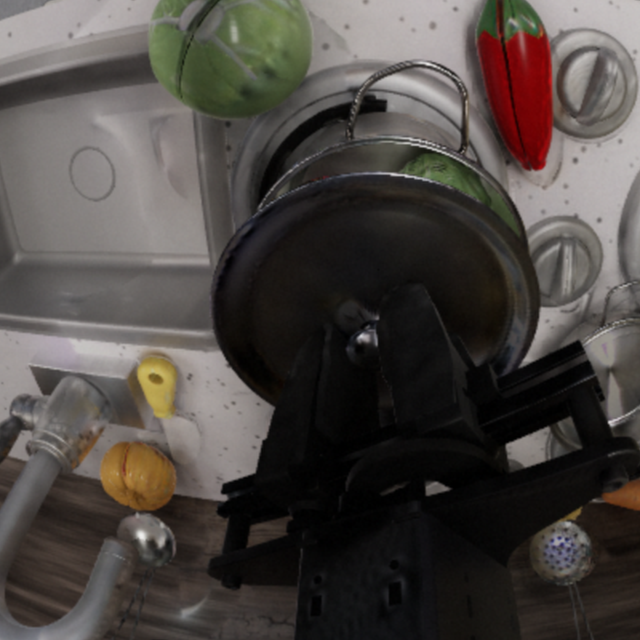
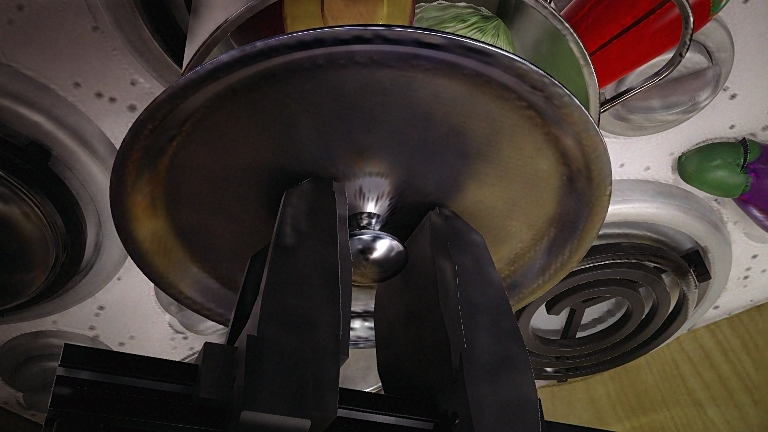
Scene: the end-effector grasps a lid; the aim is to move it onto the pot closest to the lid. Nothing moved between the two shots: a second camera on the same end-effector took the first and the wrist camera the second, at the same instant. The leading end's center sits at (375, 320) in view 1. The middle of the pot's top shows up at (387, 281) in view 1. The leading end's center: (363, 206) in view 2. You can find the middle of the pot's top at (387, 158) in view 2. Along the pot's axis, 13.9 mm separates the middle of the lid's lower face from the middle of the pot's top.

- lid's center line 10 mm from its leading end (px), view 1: (375, 343)
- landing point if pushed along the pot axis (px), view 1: (375, 295)
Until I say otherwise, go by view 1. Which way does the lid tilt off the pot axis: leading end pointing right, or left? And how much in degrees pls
1° left
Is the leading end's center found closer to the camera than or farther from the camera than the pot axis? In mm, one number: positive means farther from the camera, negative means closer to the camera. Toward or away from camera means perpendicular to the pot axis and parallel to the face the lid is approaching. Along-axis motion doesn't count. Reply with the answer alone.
5
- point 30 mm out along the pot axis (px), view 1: (388, 339)
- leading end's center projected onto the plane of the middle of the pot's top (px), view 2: (358, 159)
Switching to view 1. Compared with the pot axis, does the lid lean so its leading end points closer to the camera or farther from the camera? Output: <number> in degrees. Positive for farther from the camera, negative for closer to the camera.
-4
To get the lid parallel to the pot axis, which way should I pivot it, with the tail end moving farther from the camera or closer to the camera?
closer
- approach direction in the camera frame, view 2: [-0.11, -0.73, 0.67]
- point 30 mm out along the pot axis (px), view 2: (404, 265)
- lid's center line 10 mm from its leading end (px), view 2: (365, 245)
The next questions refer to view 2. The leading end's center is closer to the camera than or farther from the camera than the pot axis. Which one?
closer
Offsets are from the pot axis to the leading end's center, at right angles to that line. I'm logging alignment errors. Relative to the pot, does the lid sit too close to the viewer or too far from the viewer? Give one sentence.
It sits too close to the viewer.
